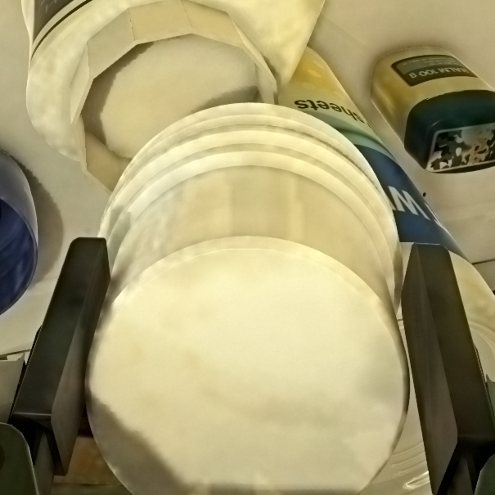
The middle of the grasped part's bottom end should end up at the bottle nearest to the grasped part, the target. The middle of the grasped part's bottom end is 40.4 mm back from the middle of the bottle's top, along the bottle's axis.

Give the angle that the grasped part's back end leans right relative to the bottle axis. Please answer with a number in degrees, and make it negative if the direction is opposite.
-9

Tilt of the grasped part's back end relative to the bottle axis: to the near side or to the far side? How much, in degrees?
Near side, 18°

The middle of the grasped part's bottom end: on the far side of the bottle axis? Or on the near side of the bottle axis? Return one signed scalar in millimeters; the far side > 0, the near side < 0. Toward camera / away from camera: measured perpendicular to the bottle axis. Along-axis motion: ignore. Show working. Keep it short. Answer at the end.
Leading end at x=246, y=233, bottle at x=180, y=125
Gap along the axis ≈ 40.4 mm
Pushed straight on, it lands at x=217, y=148
Its miss has a component of 32.6 px to the far side
Scale that way ≈ 2.68 px/mm
Offset = 32.6 / 2.68 = 12.2 mm
So: 12.2

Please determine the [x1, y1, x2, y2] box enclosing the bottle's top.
[72, 30, 280, 211]

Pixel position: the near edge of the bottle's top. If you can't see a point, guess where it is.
x=151, y=34

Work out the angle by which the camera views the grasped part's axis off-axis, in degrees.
26°

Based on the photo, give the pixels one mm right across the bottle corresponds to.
3.3

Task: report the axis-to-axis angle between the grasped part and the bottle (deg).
20°
